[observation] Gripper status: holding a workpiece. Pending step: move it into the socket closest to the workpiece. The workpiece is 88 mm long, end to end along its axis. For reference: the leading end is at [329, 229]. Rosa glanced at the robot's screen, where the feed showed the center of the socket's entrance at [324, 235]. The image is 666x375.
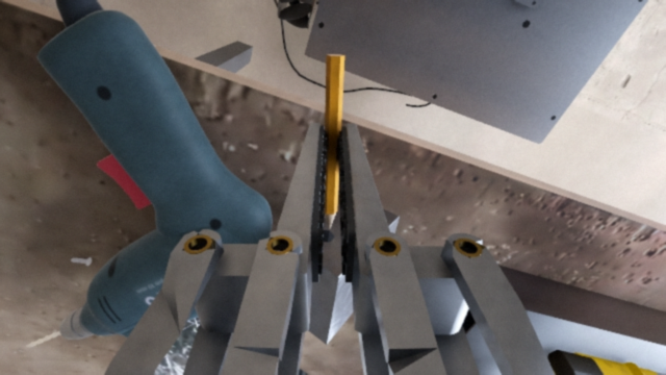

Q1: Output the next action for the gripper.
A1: Swing the workpiece's rear end 5.2° right, pivoting on its leading end. Move the workpiece 0.0023 m left and 0.0026 m towards the camera. Then push it straight in.
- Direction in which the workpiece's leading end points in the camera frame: [-0.03, 0.87, 0.48]
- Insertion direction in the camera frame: [-0.12, 0.85, 0.51]
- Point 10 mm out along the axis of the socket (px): [326, 221]
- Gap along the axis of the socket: 0.0028 m
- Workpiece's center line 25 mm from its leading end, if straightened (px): [335, 190]
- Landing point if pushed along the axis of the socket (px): [328, 233]
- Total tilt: 5.3°
